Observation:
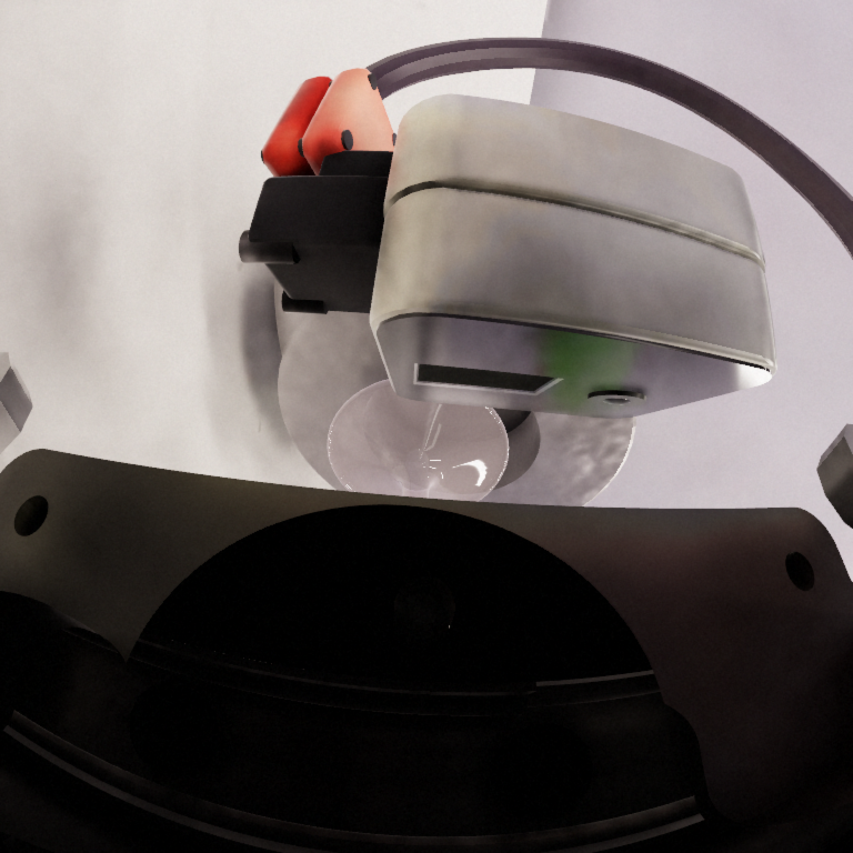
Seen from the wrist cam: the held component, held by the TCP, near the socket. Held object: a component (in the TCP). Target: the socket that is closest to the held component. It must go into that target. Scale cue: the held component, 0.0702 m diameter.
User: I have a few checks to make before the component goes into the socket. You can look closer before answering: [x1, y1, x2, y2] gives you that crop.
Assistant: [180, 190, 560, 570]
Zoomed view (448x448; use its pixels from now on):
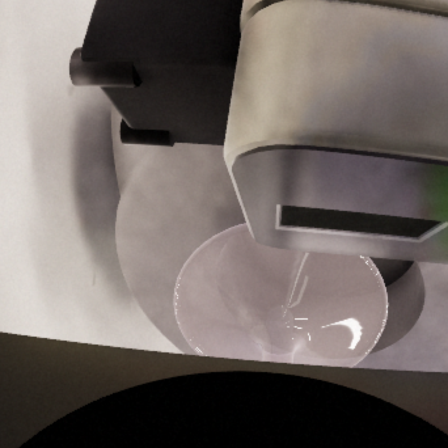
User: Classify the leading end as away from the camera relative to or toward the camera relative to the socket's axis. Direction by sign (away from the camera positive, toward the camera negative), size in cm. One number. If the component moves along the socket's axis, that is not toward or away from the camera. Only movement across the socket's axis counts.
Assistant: +0.2
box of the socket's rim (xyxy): [216, 208, 424, 358]
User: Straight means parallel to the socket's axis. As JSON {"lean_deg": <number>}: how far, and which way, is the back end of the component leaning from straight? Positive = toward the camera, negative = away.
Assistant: {"lean_deg": 9}
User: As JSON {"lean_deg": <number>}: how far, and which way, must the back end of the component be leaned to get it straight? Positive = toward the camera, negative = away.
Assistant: {"lean_deg": -9}
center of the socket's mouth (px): (318, 294)
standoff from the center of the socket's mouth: 0.9 cm
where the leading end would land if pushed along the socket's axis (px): (285, 290)
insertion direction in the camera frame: [0.17, -0.69, 0.70]
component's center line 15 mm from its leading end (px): (278, 341)
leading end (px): (280, 309)
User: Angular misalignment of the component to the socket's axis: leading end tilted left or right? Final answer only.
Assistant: left
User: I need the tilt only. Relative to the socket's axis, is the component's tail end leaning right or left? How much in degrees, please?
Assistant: right, 7°
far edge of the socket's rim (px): (302, 355)
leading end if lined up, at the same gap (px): (315, 313)
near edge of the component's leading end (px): (295, 218)
